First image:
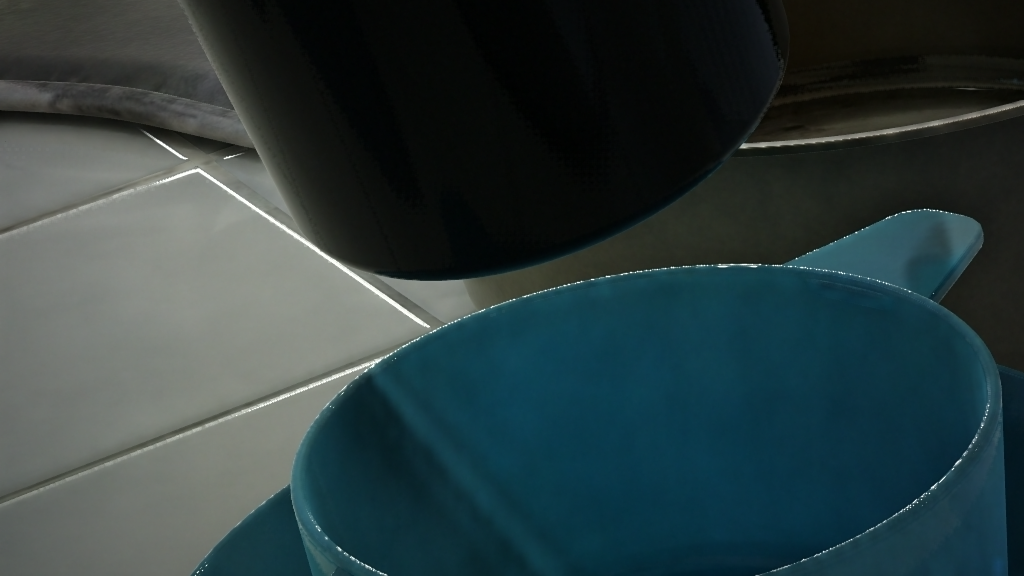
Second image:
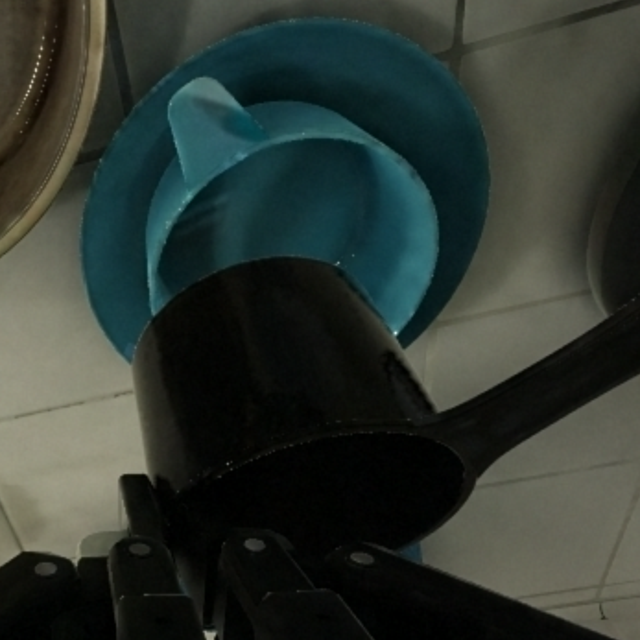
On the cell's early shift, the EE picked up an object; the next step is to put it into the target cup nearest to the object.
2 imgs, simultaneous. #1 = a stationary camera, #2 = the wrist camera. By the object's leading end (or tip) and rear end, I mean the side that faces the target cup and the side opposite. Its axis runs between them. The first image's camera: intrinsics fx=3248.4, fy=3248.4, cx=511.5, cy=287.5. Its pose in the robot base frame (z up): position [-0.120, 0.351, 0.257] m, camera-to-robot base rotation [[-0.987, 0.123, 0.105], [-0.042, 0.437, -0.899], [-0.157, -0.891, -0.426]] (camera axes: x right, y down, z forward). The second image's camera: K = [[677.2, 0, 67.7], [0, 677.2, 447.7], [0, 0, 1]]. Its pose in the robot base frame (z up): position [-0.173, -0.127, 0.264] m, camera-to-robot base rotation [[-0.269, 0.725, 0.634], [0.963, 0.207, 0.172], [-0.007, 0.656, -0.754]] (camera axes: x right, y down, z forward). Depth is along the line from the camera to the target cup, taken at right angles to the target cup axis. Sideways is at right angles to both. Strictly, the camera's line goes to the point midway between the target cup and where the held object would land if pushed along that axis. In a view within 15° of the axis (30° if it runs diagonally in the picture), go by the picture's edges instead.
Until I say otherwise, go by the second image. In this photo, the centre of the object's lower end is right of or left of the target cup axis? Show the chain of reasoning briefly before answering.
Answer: Leading end at [246, 347], target cup at [290, 281]
Gap along the axis ≈ 35.7 mm
Pushed straight in, it lands at [226, 289]
Its miss has a component of 62.3 px left
Scale that way ≈ 3.16 px/mm
Offset = 62.3 / 3.16 = 19.7 mm
Answer: Left
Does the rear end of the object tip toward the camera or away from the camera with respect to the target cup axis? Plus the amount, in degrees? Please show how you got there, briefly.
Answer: If it were straight, the object would be seen about 35° from end-on
It's seen about 49° from end-on
Its rear end leans 49 - 35 = 14° away from the camera, so its leading end points toward the camera
Answer: Away, 14°
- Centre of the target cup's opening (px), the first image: [643, 422]
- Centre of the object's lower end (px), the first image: [543, 127]
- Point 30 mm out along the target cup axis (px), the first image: [611, 218]
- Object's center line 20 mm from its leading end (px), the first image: [491, 4]
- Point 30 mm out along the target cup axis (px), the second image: [314, 328]
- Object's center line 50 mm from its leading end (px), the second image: [296, 487]
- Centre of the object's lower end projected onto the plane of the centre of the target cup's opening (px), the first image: [582, 363]
